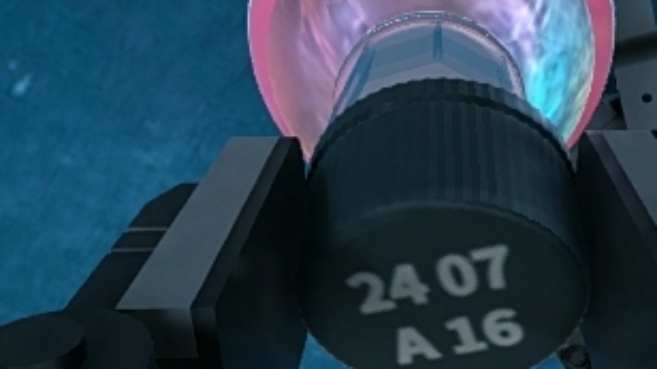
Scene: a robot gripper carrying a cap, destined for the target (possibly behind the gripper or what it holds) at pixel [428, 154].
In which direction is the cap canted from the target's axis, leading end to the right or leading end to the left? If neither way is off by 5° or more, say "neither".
neither
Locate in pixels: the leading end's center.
[441, 188]
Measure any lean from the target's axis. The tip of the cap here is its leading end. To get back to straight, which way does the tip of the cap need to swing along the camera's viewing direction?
Away from the camera
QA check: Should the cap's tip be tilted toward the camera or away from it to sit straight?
The tip should be tilted 17° away from the camera.
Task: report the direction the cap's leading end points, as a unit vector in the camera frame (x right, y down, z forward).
[-0.03, -0.68, 0.73]
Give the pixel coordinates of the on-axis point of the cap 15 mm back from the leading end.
[443, 283]
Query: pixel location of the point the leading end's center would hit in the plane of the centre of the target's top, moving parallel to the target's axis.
[441, 169]
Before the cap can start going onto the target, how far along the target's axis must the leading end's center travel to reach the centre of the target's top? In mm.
5.6 mm
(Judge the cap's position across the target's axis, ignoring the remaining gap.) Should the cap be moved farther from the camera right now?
No
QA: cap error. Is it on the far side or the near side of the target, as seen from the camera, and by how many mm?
Far side, 2.0 mm
